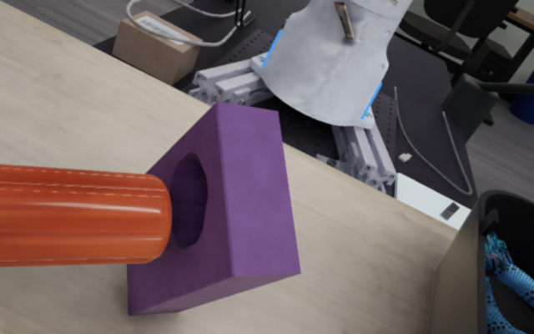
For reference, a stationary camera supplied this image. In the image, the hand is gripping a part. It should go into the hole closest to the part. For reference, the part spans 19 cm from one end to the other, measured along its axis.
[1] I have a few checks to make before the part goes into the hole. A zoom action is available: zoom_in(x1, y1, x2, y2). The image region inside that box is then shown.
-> zoom_in(0, 14, 320, 334)
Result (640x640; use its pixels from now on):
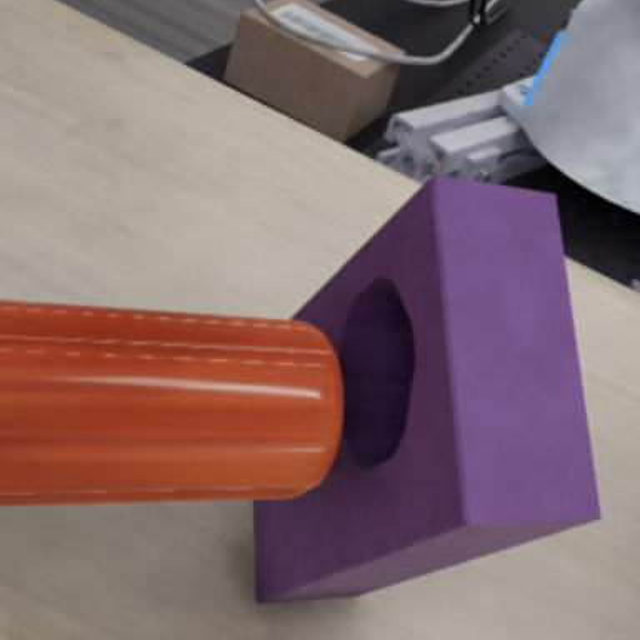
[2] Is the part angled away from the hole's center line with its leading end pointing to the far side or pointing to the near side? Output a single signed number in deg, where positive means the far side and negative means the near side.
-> 1
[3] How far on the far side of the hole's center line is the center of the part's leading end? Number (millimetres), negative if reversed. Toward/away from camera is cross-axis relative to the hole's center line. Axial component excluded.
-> 5.8
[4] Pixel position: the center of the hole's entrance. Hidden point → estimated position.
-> [372, 373]
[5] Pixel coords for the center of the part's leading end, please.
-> [320, 409]
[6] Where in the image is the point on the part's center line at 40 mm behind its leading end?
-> [62, 403]
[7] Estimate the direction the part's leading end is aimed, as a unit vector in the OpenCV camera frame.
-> [0.84, 0.08, 0.54]
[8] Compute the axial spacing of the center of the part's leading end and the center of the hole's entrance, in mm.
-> 6.7 mm
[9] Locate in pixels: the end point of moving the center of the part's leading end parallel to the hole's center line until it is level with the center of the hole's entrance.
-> [357, 410]
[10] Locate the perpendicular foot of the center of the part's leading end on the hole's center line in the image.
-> [334, 371]
